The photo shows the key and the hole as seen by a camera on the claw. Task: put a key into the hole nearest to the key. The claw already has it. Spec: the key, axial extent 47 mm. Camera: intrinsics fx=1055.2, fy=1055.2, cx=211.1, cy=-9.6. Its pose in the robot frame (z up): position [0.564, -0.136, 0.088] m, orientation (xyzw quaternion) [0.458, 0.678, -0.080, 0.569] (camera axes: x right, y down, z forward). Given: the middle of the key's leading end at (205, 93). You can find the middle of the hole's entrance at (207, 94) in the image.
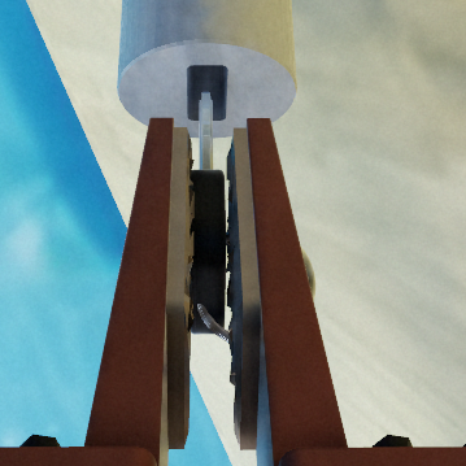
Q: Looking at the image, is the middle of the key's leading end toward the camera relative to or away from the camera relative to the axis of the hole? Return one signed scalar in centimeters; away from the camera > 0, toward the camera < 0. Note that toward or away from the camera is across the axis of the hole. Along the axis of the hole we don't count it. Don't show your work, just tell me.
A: -0.1
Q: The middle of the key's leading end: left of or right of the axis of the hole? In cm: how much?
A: 0.0 cm
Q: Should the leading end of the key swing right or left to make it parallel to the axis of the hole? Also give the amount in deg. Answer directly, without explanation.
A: 0 degrees
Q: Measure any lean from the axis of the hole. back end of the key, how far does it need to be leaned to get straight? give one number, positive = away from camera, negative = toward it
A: +19°
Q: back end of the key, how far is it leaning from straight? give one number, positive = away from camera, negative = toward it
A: -19°
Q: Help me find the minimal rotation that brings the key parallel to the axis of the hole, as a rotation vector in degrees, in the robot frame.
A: [2, 10, -16]
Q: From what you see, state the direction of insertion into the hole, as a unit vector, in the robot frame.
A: [-0.13, -0.84, -0.53]
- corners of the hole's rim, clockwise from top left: (186, 65), (228, 65), (226, 120), (187, 120)
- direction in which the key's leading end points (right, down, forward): [-0.01, -0.55, 0.83]
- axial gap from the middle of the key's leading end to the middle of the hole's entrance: 0.0 cm
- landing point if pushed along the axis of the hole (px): (205, 92)
